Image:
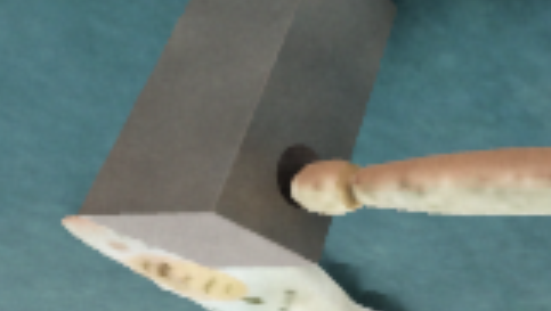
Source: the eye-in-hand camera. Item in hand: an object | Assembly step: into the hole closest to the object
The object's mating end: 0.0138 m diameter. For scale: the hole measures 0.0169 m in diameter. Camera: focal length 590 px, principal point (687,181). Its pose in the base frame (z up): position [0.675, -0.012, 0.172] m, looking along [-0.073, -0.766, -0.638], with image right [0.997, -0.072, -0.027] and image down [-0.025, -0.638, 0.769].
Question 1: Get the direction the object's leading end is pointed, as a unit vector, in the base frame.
[-1.00, -0.05, -0.04]
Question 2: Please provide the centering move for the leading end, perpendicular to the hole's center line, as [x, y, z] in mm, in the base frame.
[0.0, -1.7, -5.5]
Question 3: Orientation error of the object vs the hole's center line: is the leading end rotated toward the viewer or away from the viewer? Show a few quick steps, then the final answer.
If it were straight, the object would be seen about 52° from end-on
It's seen about 49° from end-on
Its back end leans 52 - 49 = 3° toward the viewer, so its leading end points away from the viewer
Answer: away
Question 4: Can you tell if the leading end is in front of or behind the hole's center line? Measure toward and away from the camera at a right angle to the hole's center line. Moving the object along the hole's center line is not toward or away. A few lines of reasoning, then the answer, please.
Leading end at (295,188), hole at (301,176)
Gap along the axis ≈ 2.1 mm
Pushed straight in, it lands at (287,188)
Its miss has a component of 13.9 px toward the viewer
Scale that way ≈ 2.86 px/mm
Offset = 13.9 / 2.86 = 4.9 mm
Answer: in front
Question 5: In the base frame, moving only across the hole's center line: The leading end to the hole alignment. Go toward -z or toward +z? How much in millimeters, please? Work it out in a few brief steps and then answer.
Move toward the bottom of the picture ≈ -3.0 mm, along [0.00, -0.65, 0.76]
Move away from the viewer ≈ 4.9 mm, along [0.00, -0.76, -0.65]
z: -3.0 × 0.76 + 4.9 × -0.65 = -5.5 mm
Answer: 5.5 mm -z
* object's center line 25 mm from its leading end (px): (386,185)
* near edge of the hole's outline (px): (276,176)
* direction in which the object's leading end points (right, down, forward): [-0.99, 0.03, 0.14]
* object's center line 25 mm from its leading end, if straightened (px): (390,185)
